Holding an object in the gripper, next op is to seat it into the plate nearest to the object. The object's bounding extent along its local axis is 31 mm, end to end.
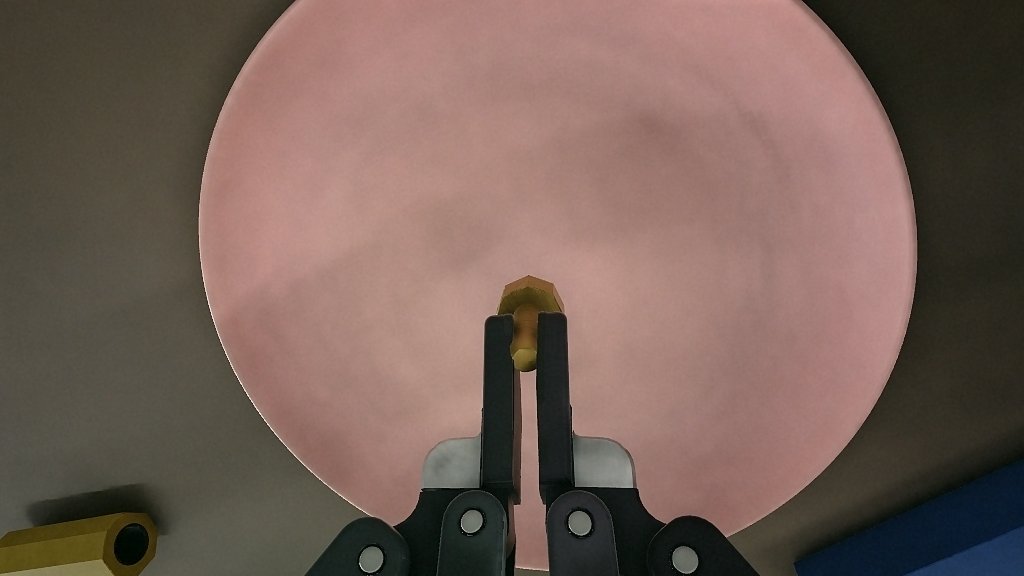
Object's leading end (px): (530, 304)
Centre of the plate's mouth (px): (531, 314)
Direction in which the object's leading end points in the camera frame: [0.07, -0.35, 0.93]
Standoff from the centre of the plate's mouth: 11 mm
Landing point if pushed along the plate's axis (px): (535, 287)
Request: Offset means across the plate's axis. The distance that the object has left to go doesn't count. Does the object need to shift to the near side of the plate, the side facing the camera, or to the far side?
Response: far
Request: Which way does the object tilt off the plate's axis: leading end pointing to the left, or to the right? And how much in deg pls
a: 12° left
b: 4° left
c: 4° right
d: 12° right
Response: b
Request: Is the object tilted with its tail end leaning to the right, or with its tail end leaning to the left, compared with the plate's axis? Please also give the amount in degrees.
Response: 4° right
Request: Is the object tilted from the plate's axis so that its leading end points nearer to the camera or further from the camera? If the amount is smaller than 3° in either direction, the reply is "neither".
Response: Further
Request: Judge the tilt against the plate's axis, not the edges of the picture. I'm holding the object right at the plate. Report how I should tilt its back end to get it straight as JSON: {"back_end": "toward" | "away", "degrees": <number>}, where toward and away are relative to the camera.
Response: {"back_end": "away", "degrees": 4}
